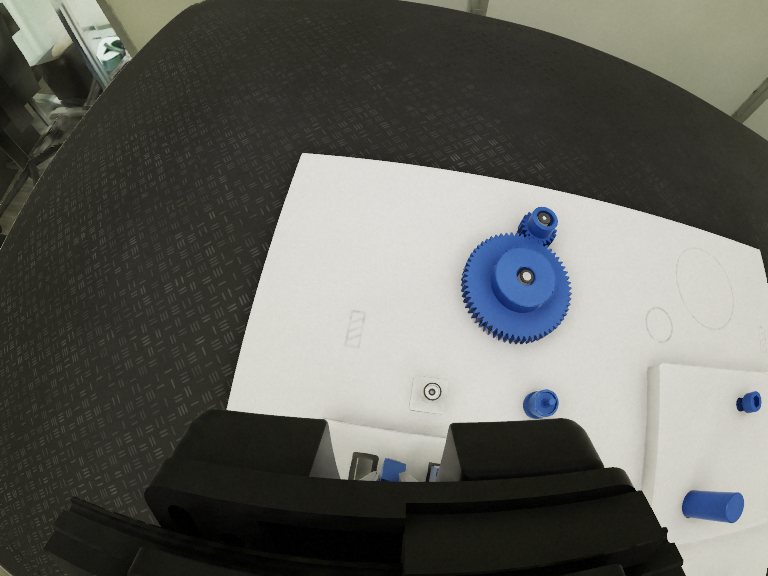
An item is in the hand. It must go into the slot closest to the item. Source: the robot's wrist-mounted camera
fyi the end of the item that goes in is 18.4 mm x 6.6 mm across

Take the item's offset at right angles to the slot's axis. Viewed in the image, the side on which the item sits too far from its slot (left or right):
Right

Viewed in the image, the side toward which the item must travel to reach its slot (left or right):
Left

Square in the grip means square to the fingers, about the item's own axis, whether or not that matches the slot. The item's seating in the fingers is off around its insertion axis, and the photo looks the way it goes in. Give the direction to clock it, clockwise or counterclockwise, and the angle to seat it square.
counterclockwise, 16°

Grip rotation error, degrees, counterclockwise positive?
-16°

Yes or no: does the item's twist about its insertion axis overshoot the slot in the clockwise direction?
Yes

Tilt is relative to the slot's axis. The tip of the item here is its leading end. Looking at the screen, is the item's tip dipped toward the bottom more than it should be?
No

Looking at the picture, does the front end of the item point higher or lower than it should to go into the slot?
higher
